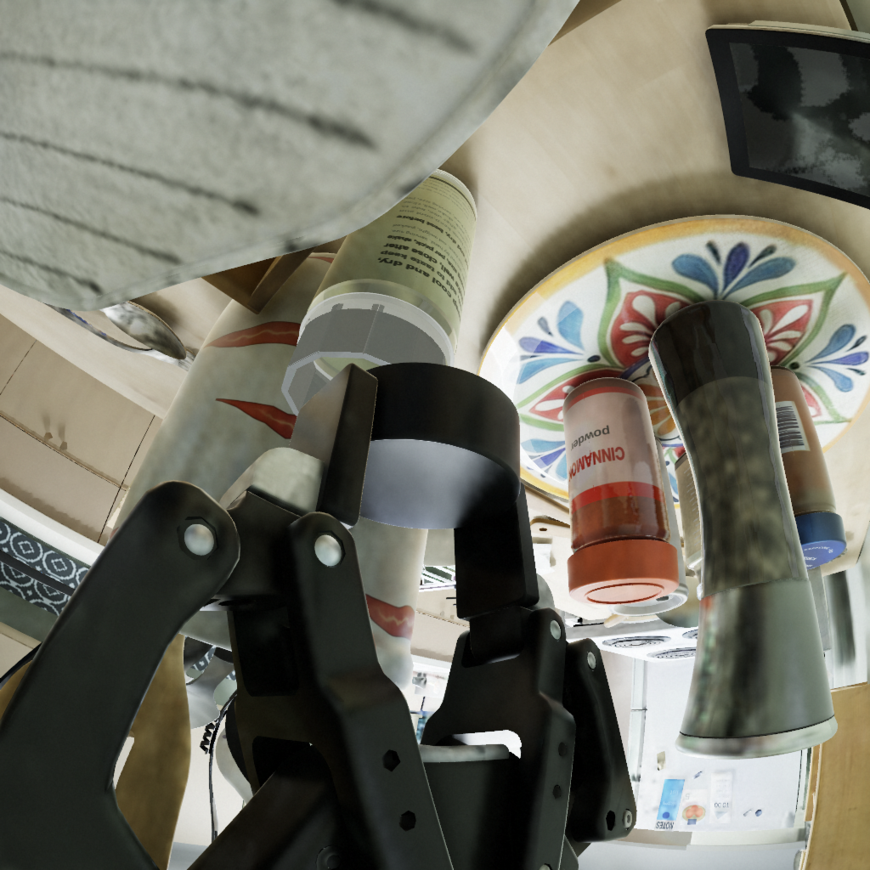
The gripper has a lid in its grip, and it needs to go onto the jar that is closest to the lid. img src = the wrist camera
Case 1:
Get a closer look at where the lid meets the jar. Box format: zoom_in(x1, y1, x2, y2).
zoom_in(210, 100, 690, 580)
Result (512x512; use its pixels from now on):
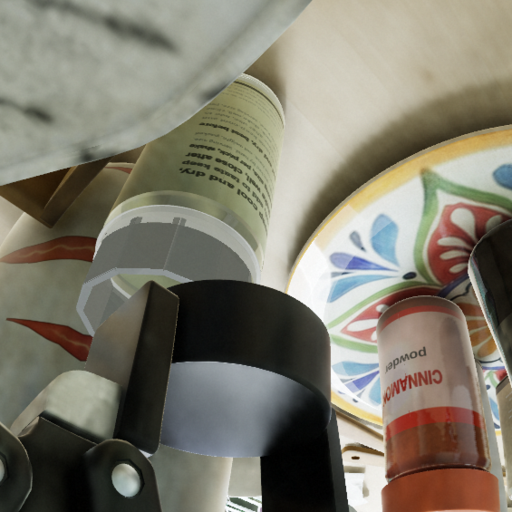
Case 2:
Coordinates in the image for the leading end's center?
[227, 346]
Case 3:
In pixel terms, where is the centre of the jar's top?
[158, 328]
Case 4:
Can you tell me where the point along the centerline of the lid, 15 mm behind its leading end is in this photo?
[222, 400]
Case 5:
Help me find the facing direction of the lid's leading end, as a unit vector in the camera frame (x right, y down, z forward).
[0.07, -0.83, 0.56]
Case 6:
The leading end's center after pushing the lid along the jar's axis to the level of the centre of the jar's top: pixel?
[228, 339]
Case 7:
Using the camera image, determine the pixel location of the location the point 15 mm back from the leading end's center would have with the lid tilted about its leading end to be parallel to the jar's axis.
[217, 399]
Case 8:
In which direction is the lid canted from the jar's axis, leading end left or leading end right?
left
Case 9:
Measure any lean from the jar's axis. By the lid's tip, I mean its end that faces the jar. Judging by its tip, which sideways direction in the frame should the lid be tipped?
Right
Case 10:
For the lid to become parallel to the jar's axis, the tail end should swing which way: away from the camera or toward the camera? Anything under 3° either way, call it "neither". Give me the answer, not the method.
neither
